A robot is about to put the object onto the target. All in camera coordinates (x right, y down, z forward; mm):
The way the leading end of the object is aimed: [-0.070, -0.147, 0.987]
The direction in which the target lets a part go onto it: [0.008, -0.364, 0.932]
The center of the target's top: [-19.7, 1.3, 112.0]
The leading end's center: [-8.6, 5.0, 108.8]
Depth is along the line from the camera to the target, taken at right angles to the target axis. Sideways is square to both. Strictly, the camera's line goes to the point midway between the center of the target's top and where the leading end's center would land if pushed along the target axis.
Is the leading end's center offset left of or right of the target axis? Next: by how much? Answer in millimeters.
Right, 11 mm
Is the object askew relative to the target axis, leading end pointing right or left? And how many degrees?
0°
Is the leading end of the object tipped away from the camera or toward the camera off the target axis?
Away
